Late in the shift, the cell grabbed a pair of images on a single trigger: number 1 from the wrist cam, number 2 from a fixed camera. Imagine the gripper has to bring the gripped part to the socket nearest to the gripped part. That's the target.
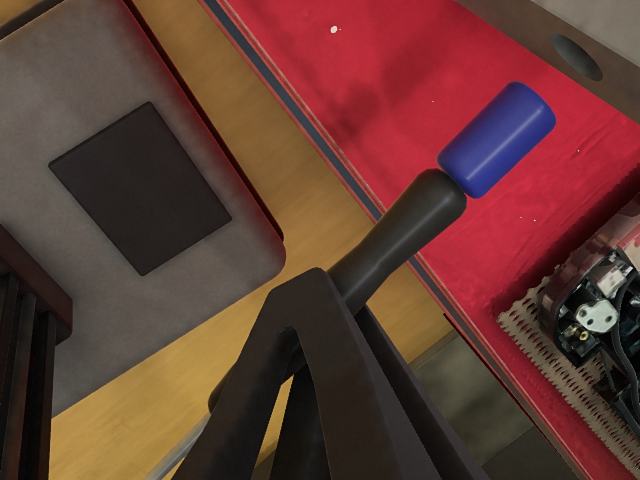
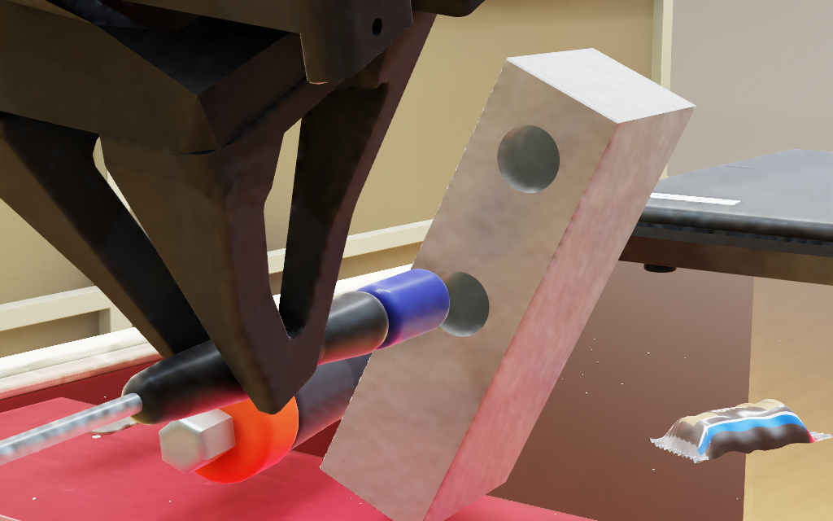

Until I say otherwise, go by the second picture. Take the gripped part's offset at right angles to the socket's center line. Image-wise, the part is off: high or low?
High
